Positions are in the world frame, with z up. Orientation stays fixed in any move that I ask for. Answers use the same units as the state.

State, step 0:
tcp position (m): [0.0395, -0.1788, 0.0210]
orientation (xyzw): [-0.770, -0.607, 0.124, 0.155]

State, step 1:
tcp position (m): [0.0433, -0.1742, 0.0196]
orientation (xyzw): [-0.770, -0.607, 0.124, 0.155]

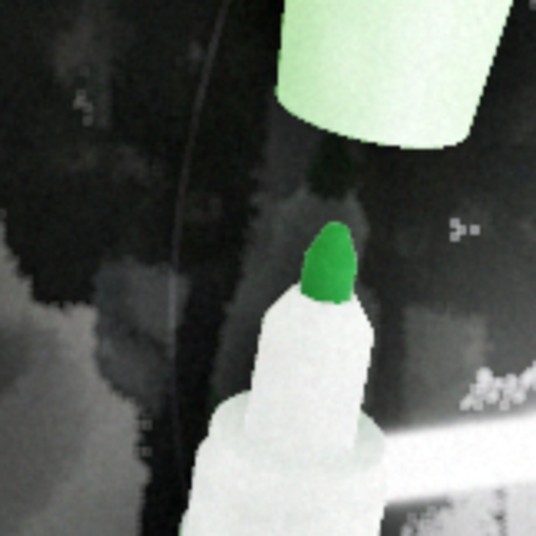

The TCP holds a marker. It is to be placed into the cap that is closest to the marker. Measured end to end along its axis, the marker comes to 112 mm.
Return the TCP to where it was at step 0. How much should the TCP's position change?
[-0.0038, -0.0046, 0.0014]
